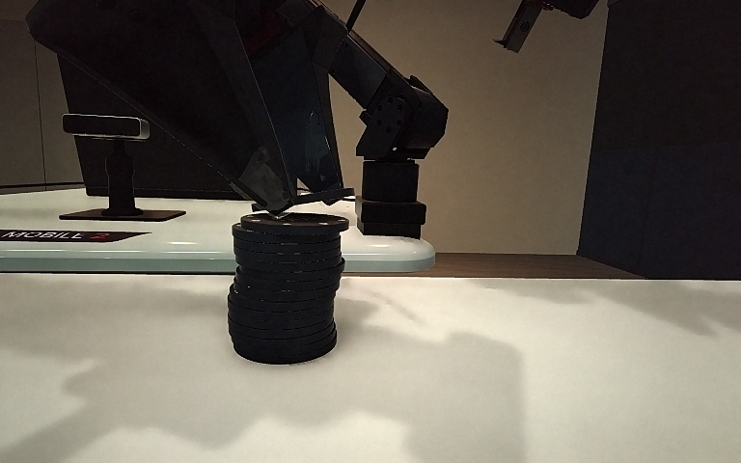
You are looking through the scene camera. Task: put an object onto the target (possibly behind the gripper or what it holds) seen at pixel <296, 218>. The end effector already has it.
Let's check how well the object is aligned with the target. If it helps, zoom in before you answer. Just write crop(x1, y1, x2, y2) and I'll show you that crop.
crop(200, 70, 400, 270)
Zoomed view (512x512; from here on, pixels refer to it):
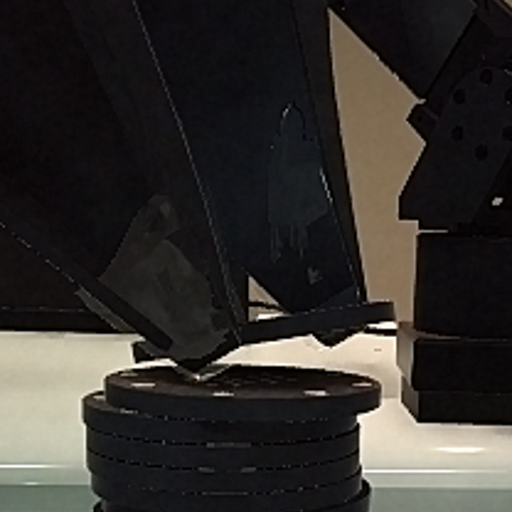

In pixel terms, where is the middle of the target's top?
(246, 379)

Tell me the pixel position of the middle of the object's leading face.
(268, 341)

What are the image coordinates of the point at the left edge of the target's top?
(104, 375)

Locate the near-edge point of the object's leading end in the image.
(267, 341)

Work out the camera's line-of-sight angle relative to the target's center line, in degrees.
83 degrees

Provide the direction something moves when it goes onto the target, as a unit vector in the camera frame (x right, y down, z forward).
[-0.05, 0.99, 0.15]

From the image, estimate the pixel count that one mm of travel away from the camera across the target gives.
0.9

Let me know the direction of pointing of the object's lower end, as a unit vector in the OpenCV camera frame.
[0.16, 0.98, 0.10]

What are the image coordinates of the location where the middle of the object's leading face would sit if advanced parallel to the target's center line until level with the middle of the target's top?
(267, 374)

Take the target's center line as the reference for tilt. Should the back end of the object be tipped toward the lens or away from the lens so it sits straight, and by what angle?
Toward the lens, 5°

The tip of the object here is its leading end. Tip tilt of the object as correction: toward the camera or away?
As correction, the tip should be tilted 5° away from the camera.

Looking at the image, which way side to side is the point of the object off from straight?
Right

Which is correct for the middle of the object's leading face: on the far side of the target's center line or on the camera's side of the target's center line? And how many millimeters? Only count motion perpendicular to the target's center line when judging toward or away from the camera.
Can't tell exactly from this view: somewhere between 1 mm to the far side and 14 mm to the far side. A closer look or another angle would help.

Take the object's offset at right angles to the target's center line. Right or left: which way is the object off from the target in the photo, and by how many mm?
Right, 3 mm

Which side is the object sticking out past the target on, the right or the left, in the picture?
right

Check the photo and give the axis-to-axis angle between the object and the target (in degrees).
12 degrees
